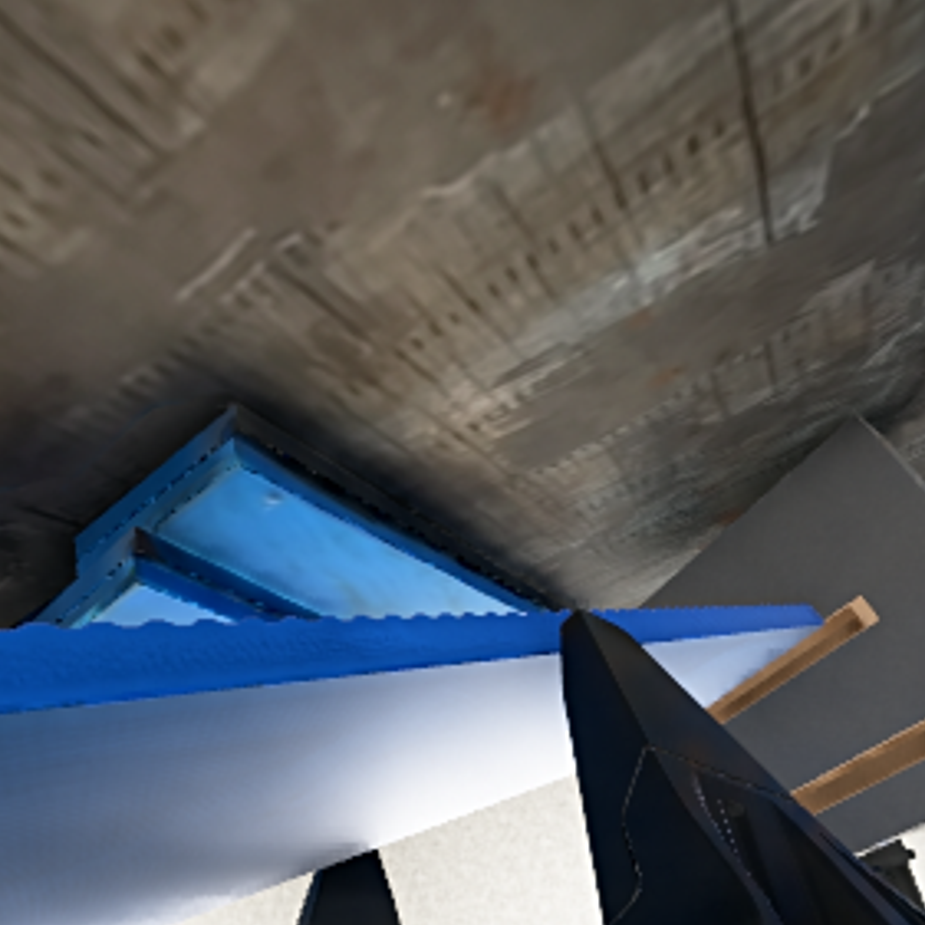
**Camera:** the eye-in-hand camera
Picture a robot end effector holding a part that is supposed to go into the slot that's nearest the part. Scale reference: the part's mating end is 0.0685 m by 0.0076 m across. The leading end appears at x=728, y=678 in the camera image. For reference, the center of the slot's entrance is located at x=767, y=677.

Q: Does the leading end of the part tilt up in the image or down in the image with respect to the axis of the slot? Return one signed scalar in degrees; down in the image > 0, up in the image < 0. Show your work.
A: Leading end at x=728, y=678
50 mm back along its center line: x=658, y=697
If it were straight, that would be at x=640, y=670
The difference has a component of 24.7 px down in the image
At about 3.57 px/mm, that's 24.7 / 3.57 = 6.9 mm
Its back end leans asin(6.9 / 50) = 8° that way, so its leading end points up in the image
=> -8

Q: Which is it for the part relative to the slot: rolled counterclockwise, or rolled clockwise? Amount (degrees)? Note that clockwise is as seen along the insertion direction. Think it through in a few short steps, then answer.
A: Across its leading end, its midline runs from x=721, y=669 to x=735, y=688
Matched to the slot, that would run from x=721, y=669 to x=735, y=688
So it's rolled about 0°
=> 0 deg

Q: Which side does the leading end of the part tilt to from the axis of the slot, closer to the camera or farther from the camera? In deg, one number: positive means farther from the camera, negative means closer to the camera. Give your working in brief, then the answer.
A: Leading end at x=728, y=678
50 mm back along its center line: x=658, y=697
If it were straight, that would be at x=640, y=670
The difference has a component of 19.1 px closer to the camera
At about 3.07 px/mm, that's 19.1 / 3.07 = 6.2 mm
Its back end leans asin(6.2 / 50) = 7° that way, so its leading end points farther from the camera
=> 7

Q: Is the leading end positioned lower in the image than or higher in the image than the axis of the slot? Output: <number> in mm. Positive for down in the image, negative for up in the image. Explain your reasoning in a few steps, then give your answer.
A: Leading end at x=728, y=678, slot at x=767, y=677
Gap along the axis ≈ 29.2 mm
Pushed straight in, it lands at x=768, y=682
Its miss has a component of 5.4 px down in the image
Scale that way ≈ 2.8 px/mm
Offset = 5.4 / 2.8 = 1.9 mm
=> 1.9
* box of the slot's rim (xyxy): [686, 605, 866, 738]
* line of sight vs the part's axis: 22 deg
